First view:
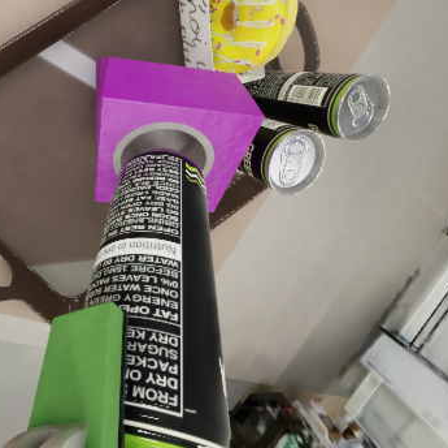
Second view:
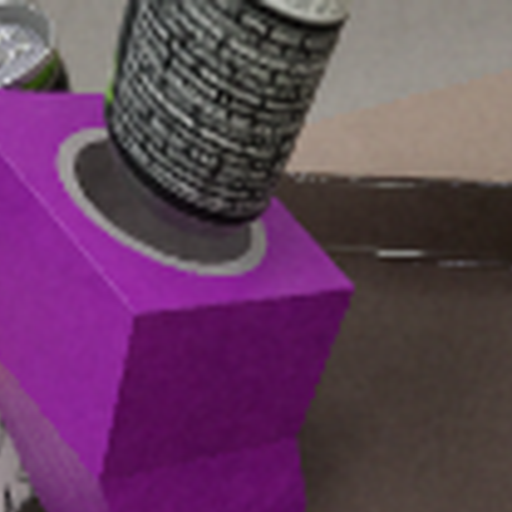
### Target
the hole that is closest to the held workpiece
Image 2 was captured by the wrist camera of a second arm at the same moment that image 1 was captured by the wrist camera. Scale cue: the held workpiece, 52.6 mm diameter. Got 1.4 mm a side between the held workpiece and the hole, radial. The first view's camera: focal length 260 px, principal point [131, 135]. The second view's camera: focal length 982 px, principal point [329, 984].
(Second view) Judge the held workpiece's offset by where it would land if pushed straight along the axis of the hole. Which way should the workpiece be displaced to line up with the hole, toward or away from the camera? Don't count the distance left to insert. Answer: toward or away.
toward

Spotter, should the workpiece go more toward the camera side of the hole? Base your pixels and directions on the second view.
Yes

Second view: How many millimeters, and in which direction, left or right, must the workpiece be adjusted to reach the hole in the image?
3.0 mm, left

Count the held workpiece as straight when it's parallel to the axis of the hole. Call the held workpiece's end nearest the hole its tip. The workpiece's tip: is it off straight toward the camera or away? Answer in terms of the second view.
Away, by 6°.

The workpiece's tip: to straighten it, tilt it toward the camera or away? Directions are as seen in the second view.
Toward, by 6°.

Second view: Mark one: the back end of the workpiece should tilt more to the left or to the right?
left

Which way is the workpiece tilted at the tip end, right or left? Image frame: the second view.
Left

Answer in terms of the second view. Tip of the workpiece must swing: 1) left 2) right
2
